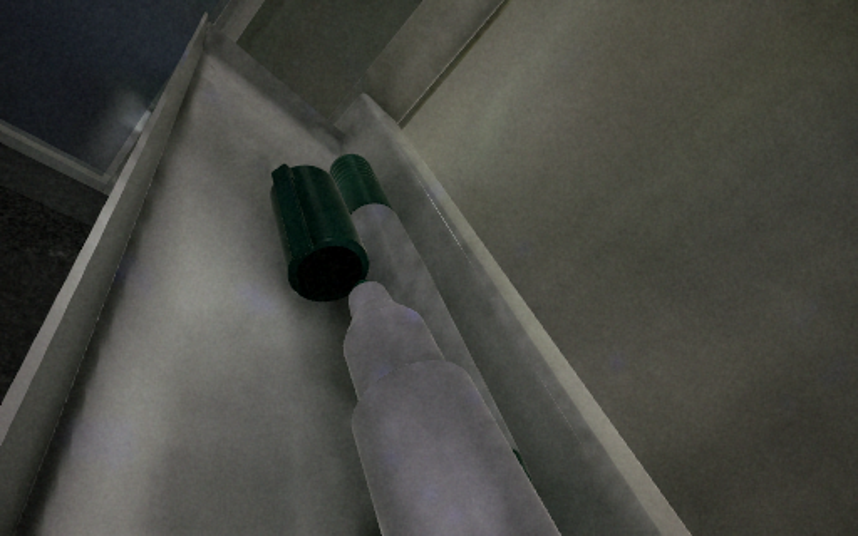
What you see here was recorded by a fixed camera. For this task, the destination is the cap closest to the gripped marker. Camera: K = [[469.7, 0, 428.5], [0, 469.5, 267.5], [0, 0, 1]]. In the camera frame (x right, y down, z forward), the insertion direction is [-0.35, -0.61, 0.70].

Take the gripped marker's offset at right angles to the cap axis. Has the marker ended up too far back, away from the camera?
No

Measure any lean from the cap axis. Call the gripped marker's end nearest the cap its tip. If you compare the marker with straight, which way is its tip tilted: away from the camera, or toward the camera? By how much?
Away from the camera, 6 degrees

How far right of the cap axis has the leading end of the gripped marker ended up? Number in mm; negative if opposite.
5.0

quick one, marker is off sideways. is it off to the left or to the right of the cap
to the right
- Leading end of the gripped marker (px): (362, 284)
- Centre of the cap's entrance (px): (330, 272)
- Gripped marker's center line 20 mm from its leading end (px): (392, 357)
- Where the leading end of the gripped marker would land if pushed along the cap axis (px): (346, 244)
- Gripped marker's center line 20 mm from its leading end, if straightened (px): (394, 365)
